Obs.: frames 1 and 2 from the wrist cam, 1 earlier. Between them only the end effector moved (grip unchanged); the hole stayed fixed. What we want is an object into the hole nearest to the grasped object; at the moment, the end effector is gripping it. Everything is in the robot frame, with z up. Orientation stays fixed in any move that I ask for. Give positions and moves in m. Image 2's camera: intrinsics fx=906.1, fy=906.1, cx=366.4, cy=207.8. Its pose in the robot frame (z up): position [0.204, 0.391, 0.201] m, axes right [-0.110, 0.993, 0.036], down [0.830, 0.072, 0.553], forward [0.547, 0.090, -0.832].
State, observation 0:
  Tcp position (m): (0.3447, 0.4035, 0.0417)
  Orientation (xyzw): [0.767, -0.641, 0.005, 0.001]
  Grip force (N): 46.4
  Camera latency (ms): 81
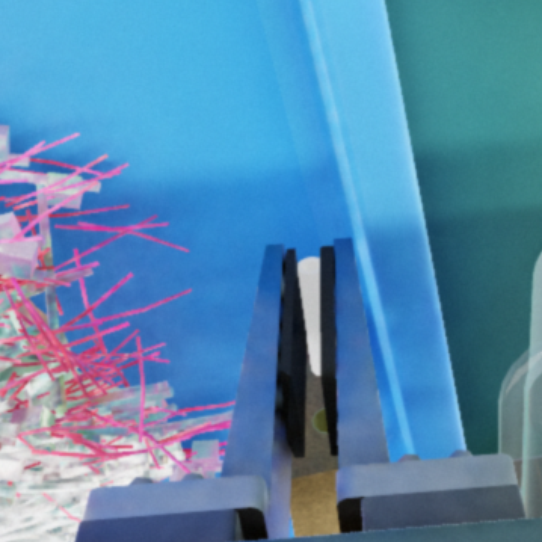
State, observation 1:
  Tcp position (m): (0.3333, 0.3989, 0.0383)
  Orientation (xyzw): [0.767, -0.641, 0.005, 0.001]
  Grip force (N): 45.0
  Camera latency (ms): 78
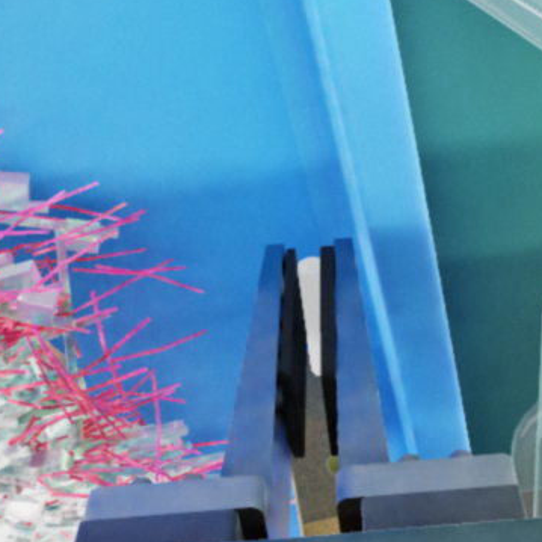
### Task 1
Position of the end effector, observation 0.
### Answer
(0.3447, 0.4035, 0.0417)
